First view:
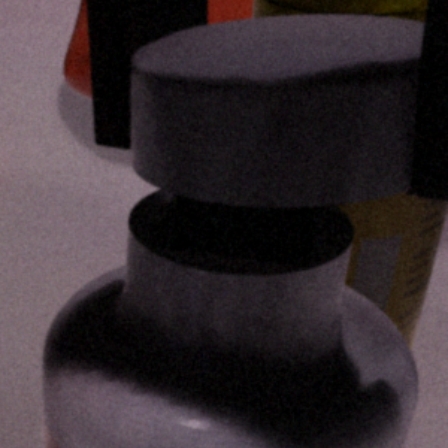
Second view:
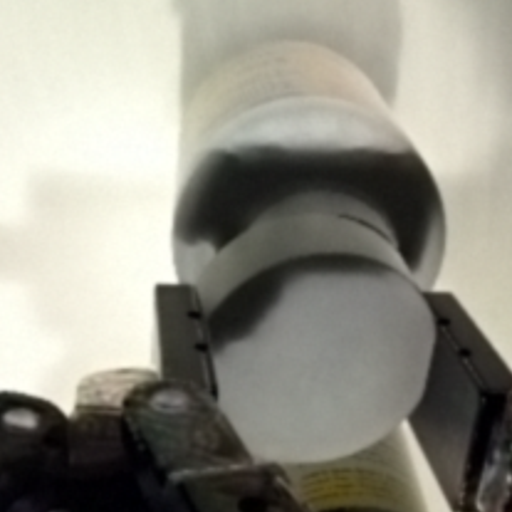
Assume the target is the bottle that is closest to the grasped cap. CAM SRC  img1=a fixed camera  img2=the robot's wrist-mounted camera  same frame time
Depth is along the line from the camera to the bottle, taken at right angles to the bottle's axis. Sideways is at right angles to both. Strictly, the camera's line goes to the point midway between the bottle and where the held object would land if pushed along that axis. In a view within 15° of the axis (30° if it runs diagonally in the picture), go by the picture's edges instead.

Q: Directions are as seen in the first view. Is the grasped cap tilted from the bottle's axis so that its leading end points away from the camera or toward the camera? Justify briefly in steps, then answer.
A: Leading end at (280, 154)
10 mm back along its center line: (286, 80)
If it were straight, that would be at (291, 82)
The difference has a component of 2.0 px away from the camera
At about 2.61 px/mm, that's 2.0 / 2.61 = 0.8 mm
Its back end leans asin(0.8 / 10) = 5° that way, so its leading end points toward the camera
Final answer: Toward
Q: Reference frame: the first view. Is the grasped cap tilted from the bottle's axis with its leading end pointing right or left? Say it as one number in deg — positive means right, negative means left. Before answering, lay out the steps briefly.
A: Leading end at (280, 154)
10 mm back along its center line: (286, 80)
If it were straight, that would be at (291, 82)
The difference has a component of 5.2 px left
At about 8.3 px/mm, that's 5.2 / 8.3 = 0.6 mm
Its back end leans asin(0.6 / 10) = 3° that way, so its leading end points right
Final answer: +3
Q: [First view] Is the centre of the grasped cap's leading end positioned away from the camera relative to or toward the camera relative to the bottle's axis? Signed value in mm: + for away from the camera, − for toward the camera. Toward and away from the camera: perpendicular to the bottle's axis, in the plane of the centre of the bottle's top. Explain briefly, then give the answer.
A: The first view: leading end at (280, 154), bottle at (237, 222)
The second view: leading end at (302, 320), bottle at (323, 294)
Let g be the gap along the axis, d the offset away from the first view's camera, and s the offset to the right in the first view
s ≈ 4.4 mm
In the first view it looks 9.5 mm out along the axis: 0.89 g + 0.45 d - 0.01 s = 9.5
In the second view it looks 3.3 mm out along the axis: 0.45 g + 0.89 d + 0.05 s = 3.3
Solving: g = 12.1 mm, d = -2.6 mm
Final answer: -2.6
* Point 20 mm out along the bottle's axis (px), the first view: (254, 88)
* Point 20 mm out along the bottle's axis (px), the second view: (337, 347)
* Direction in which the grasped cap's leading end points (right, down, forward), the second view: [-0.03, -0.33, 0.94]
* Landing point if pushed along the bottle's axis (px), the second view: (296, 290)
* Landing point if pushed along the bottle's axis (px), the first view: (269, 233)
